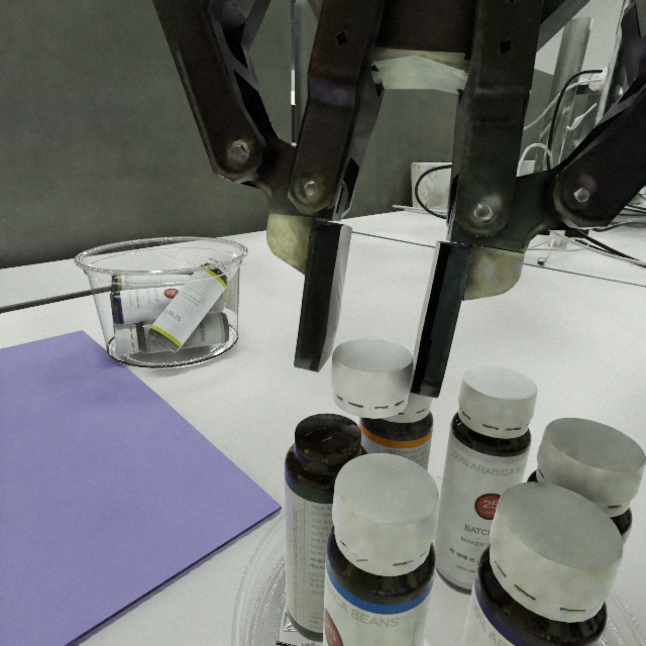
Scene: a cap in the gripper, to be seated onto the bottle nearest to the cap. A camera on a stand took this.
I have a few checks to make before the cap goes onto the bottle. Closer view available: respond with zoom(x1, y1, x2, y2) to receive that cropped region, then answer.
zoom(240, 320, 500, 580)
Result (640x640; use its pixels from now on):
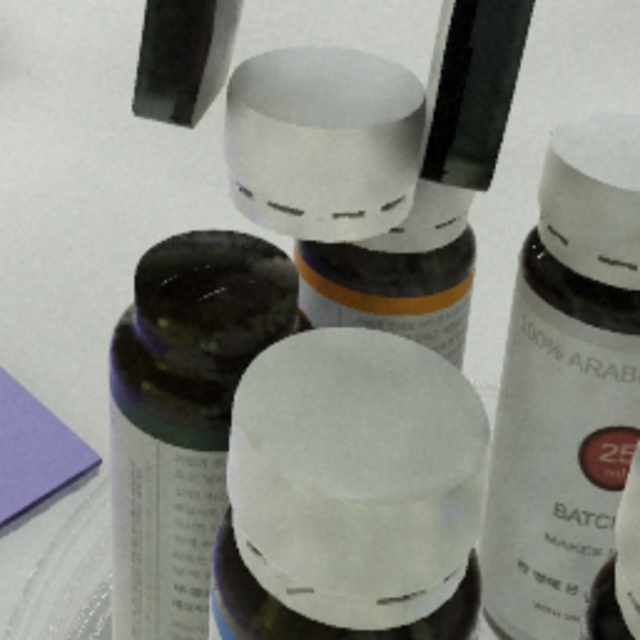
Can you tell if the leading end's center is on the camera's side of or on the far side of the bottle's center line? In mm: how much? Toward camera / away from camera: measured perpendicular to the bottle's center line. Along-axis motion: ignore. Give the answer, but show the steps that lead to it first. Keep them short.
Leading end at (319, 191), bottle at (217, 275)
Gap along the axis ≈ 8.0 mm
Pushed straight on, it lands at (315, 251)
Its miss has a component of 30.1 px away from the camera
Scale that way ≈ 5.18 px/mm
Offset = 30.1 / 5.18 = 5.8 mm
So: Far side, 5.8 mm
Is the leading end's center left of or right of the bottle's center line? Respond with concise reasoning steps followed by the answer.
Leading end at (319, 191), bottle at (217, 275)
Gap along the axis ≈ 8.0 mm
Pushed straight on, it lands at (315, 251)
Its miss has a component of 97.2 px right
Scale that way ≈ 8.9 px/mm
Offset = 97.2 / 8.9 = 10.9 mm
So: Right
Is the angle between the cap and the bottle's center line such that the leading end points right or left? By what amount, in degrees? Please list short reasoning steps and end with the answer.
Leading end at (319, 191)
10 mm back along its center line: (324, 111)
If it were straight, that would be at (325, 111)
The difference has a component of 0.3 px left
At about 9.25 px/mm, that's 0.3 / 9.25 = 0.0 mm
Its top leans asin(0.0 / 10) = 0° that way
So: 0 deg
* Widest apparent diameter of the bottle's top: 165 px
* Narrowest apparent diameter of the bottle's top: 98 px
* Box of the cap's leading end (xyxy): [228, 147, 412, 243]
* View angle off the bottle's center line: 54 deg
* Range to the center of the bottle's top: 12.4 cm
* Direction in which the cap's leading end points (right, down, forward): [-0.02, 0.93, 0.36]
